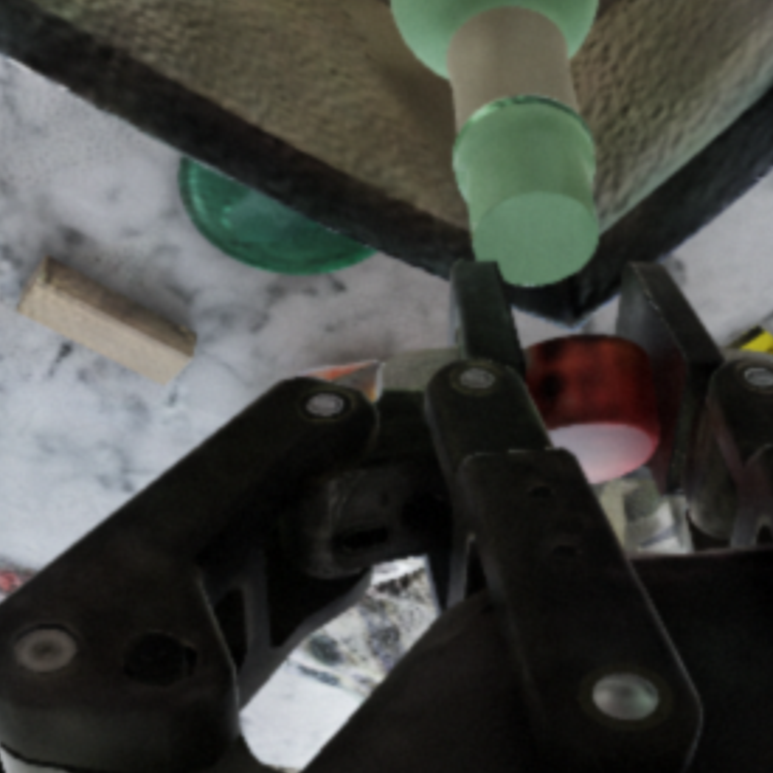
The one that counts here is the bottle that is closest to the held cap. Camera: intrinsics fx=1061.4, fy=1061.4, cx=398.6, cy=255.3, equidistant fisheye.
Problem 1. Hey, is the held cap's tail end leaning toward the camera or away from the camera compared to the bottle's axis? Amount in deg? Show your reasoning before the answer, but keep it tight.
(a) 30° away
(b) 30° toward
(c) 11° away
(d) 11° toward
If it were straight, the held cap would be seen about 50° from end-on
It's seen about 61° from end-on
Its tail end leans 61 - 50 = 11° away from the camera, so its leading end points toward the camera
So: c
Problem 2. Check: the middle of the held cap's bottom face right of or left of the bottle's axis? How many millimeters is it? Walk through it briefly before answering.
Leading end at [571, 375], bottle at [535, 240]
Gap along the axis ≈ 30.4 mm
Pushed straight on, it lands at [550, 238]
Its miss has a component of 14.9 px right
Scale that way ≈ 5.91 px/mm
Offset = 14.9 / 5.91 = 2.5 mm
So: 2.5 mm right
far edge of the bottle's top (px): [542, 285]
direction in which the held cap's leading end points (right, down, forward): [-0.03, -0.80, 0.60]
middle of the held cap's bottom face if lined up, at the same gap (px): [554, 377]
